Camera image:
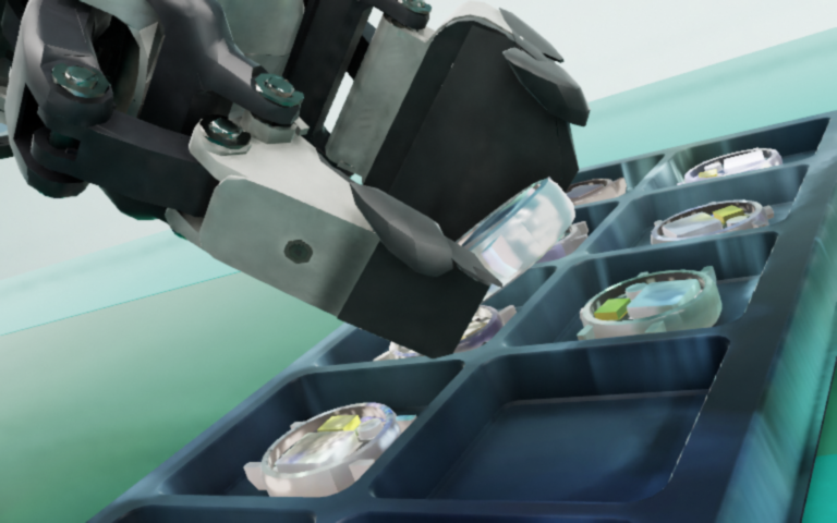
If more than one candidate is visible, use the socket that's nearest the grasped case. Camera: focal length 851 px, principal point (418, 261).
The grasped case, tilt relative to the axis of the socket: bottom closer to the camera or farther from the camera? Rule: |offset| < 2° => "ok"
closer
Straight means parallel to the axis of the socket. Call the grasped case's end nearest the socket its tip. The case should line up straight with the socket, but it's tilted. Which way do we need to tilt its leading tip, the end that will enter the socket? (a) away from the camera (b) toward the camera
a
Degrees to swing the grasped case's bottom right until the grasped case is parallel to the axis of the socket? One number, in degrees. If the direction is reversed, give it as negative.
-20
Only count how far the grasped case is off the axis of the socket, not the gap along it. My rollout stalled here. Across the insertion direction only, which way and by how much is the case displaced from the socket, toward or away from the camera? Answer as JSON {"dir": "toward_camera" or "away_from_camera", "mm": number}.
{"dir": "away_from_camera", "mm": 2.8}
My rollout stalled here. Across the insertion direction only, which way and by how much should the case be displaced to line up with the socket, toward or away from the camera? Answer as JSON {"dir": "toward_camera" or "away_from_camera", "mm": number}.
{"dir": "toward_camera", "mm": 2.8}
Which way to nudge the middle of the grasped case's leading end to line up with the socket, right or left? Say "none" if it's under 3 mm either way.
none
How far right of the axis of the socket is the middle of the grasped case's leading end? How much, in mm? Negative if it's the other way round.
+0.5
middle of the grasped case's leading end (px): (508, 269)
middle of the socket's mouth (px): (553, 412)
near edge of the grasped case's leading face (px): (509, 286)
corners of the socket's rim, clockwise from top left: (487, 356), (733, 333), (658, 501), (359, 496)
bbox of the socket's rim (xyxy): [359, 333, 733, 501]
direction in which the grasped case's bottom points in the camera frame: [0.63, 0.77, 0.07]
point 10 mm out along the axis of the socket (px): (539, 370)
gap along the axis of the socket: 32.1 mm
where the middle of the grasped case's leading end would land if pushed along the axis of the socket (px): (553, 406)
